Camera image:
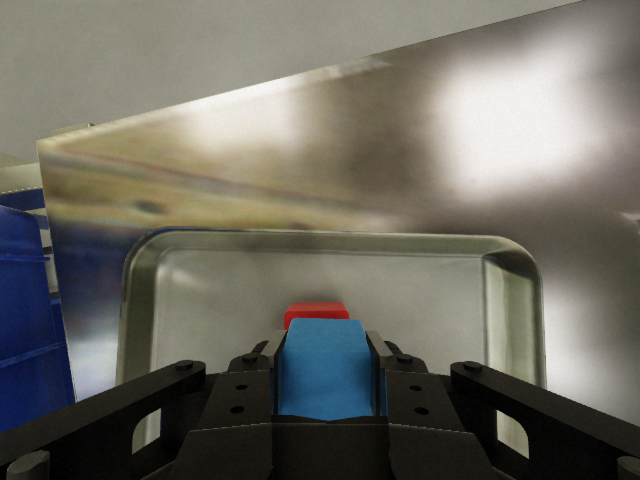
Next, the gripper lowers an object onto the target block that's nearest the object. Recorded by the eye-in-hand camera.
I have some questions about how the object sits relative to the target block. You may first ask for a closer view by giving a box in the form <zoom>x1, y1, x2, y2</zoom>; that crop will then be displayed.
<zoom>260, 260, 410, 410</zoom>
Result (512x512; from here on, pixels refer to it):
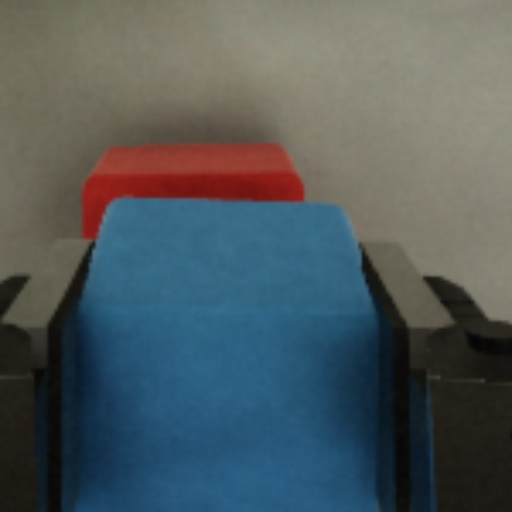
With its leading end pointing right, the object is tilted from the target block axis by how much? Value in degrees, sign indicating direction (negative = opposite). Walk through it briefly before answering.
Leading end at (223, 322)
30 mm back along its center line: (225, 453)
If it were straight, that would be at (228, 408)
The difference has a component of 2.9 px left
At about 8.77 px/mm, that's 2.9 / 8.77 = 0.3 mm
Its rear end leans asin(0.3 / 30) = 1° that way, so its leading end points right
Answer: 1
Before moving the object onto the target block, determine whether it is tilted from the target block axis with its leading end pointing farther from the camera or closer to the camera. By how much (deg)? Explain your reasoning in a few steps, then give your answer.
If it were straight, the object would be seen about 18° from end-on
It's seen about 28° from end-on
Its rear end leans 28 - 18 = 10° farther from the camera, so its leading end points closer to the camera
Answer: closer, 10°
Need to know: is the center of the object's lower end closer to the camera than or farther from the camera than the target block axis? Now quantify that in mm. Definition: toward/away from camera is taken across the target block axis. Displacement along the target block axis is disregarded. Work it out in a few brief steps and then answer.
Leading end at (223, 322), target block at (194, 304)
Gap along the axis ≈ 13.4 mm
Pushed straight on, it lands at (222, 294)
Its miss has a component of 10.4 px closer to the camera
Scale that way ≈ 6.46 px/mm
Offset = 10.4 / 6.46 = 1.6 mm
Answer: closer, 1.6 mm
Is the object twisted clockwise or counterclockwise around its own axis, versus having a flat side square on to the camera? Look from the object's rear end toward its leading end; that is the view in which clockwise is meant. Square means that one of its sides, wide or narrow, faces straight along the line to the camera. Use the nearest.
clockwise
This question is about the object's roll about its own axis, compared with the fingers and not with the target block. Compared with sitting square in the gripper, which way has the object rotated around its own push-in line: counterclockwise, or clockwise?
It has rotated clockwise, by 2 degrees.
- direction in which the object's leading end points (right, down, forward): [0.01, -0.10, 0.99]
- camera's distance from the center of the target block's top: 16.5 cm
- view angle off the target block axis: 17°
